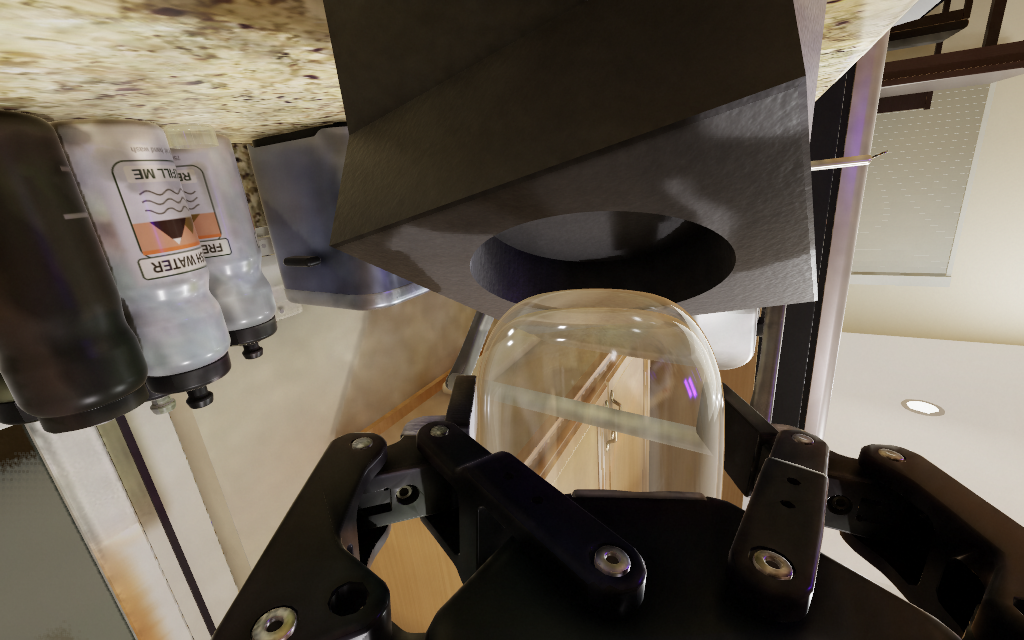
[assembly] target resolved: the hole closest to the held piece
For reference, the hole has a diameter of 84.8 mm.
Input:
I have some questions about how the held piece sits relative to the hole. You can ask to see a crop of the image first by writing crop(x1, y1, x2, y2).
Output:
crop(370, 130, 800, 560)
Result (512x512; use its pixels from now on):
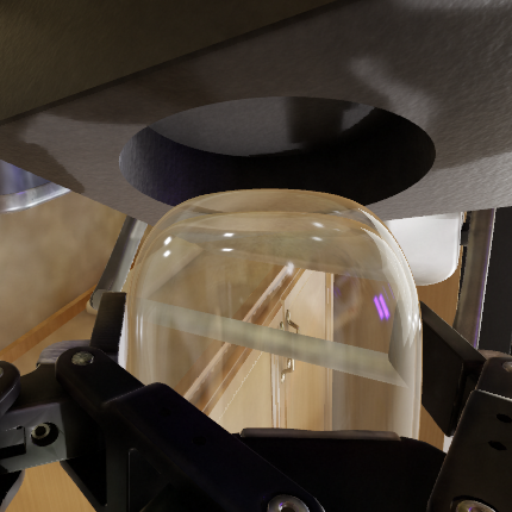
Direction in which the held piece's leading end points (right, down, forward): [0.03, -0.99, 0.14]
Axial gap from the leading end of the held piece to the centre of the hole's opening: 4 mm
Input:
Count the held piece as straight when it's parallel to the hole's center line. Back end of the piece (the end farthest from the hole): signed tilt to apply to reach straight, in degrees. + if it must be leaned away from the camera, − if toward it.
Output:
-8°
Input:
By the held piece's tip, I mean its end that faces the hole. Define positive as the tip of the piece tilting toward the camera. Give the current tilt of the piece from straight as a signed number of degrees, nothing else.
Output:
8
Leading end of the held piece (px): (266, 203)
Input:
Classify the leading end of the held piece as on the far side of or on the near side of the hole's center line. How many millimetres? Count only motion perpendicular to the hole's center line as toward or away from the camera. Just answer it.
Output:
13 mm to the far side
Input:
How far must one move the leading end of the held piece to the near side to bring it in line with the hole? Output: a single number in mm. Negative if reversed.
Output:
13
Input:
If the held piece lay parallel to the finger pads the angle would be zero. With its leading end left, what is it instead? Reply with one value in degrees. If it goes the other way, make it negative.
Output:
0
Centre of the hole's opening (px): (268, 174)
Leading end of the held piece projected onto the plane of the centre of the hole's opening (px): (266, 190)
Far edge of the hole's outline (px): (268, 218)
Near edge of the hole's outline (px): (268, 96)
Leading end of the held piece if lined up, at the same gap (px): (268, 188)
